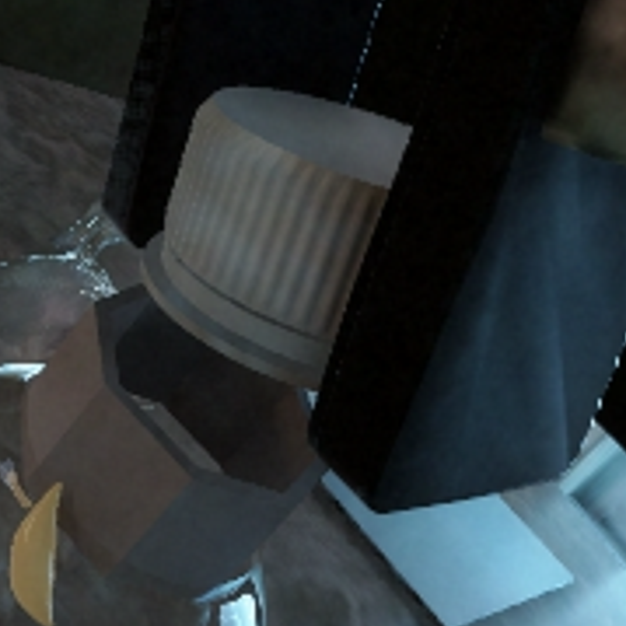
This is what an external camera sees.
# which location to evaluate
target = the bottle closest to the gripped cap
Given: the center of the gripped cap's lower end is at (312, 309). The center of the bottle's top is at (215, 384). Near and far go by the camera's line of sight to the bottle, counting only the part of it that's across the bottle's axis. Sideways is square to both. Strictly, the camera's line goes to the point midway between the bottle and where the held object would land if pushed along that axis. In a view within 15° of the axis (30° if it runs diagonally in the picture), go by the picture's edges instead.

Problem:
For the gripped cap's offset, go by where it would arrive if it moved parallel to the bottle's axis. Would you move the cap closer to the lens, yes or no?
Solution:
Yes
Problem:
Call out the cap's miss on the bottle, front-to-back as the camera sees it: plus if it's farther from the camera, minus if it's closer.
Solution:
+6.1 mm
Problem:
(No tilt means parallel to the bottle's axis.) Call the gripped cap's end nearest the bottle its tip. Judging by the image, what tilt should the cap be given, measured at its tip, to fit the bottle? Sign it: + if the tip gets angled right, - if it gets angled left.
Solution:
-20°
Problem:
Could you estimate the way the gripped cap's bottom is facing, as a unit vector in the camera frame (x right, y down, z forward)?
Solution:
[-0.29, 0.92, 0.25]
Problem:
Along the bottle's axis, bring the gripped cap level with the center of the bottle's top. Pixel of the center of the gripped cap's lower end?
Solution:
(256, 373)
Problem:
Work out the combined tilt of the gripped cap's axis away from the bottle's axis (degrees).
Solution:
20°
